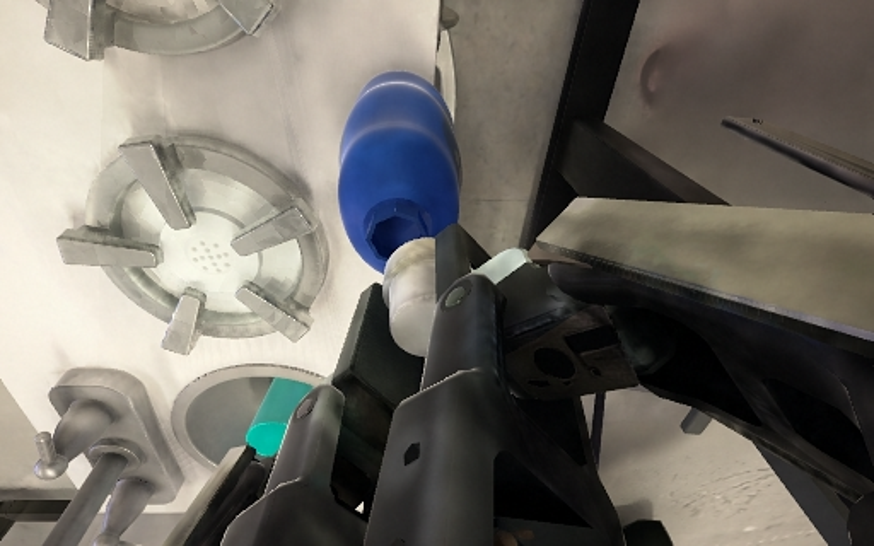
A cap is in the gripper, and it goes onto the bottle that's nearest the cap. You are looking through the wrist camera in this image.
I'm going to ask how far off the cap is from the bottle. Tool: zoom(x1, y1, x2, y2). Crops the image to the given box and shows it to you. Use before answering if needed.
zoom(280, 180, 510, 410)
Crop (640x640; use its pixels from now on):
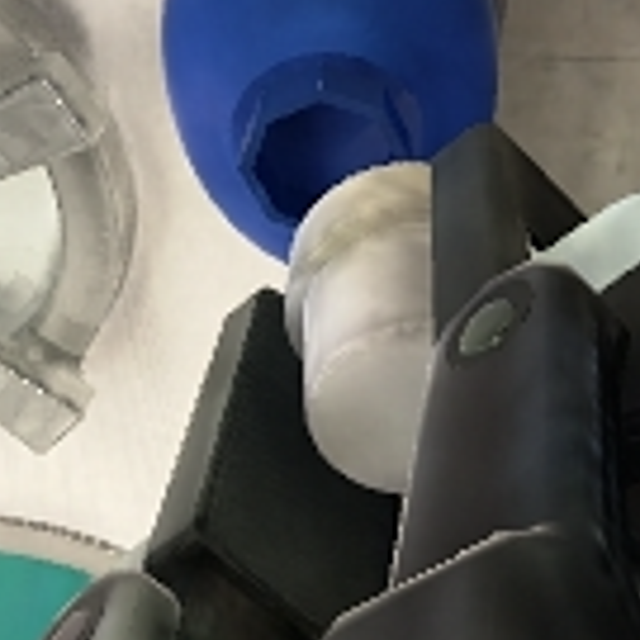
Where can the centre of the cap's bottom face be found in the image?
(412, 268)
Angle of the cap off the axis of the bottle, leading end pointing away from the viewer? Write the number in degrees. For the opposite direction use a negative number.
+1
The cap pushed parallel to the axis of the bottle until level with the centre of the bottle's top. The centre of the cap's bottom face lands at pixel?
(407, 175)
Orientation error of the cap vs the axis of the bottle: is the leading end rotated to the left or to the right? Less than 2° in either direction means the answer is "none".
none
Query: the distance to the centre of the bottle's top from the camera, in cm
13.6 cm
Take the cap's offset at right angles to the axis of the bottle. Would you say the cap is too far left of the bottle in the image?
No
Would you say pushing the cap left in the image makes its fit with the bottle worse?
No
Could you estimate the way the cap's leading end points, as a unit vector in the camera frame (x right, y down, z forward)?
[-0.04, -0.54, 0.84]
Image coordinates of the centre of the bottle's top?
(325, 167)
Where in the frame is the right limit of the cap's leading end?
(533, 270)
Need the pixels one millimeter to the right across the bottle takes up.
8.8
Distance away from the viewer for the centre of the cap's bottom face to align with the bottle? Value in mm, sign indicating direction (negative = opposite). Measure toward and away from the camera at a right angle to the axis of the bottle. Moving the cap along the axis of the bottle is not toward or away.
-1
